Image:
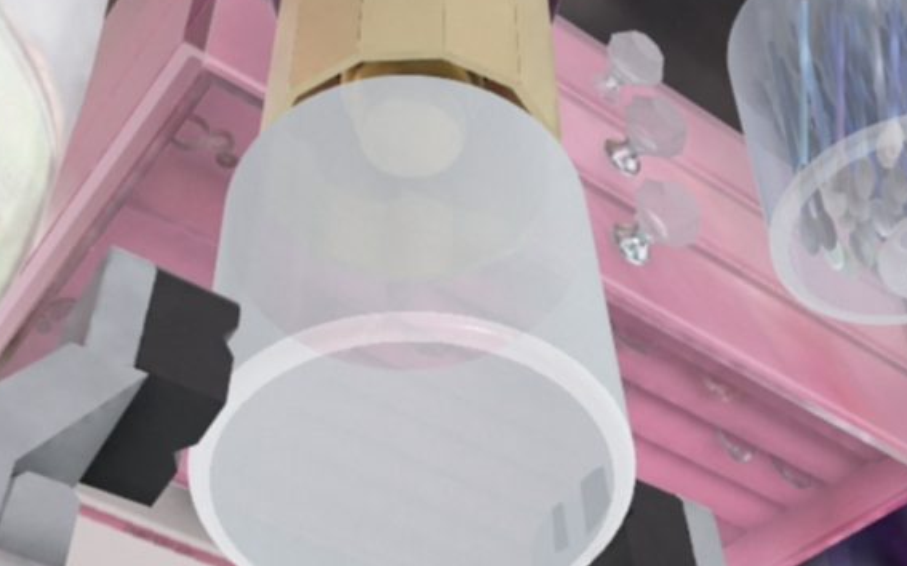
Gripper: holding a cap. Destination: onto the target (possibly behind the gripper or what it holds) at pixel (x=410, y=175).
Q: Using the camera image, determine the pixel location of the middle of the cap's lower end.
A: (405, 234)

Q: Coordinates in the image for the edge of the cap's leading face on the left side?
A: (223, 231)

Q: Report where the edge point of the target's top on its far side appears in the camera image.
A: (407, 284)

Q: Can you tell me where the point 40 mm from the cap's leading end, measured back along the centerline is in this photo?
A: (406, 450)

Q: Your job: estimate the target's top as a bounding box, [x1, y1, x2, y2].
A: [257, 49, 561, 282]

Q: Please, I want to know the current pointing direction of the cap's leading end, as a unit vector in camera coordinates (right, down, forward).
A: [0.01, -0.64, 0.77]

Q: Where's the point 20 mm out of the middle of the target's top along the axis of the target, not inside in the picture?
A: (407, 276)

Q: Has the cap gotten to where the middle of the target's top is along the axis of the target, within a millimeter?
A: no

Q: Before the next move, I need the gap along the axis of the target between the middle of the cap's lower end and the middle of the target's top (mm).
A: 12 mm

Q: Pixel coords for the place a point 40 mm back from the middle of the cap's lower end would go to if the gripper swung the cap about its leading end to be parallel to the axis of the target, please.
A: (397, 477)

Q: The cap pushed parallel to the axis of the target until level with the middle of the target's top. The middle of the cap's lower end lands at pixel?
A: (407, 178)

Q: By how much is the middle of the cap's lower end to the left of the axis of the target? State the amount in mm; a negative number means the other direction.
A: 0

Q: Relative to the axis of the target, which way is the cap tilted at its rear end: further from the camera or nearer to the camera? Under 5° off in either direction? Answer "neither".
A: nearer

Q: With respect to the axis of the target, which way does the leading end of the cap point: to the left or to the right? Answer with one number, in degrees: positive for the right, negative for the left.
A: -1

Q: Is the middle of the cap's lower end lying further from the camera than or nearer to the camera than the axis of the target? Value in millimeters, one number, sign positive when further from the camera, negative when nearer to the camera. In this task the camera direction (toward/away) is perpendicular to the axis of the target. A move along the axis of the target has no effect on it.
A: 0
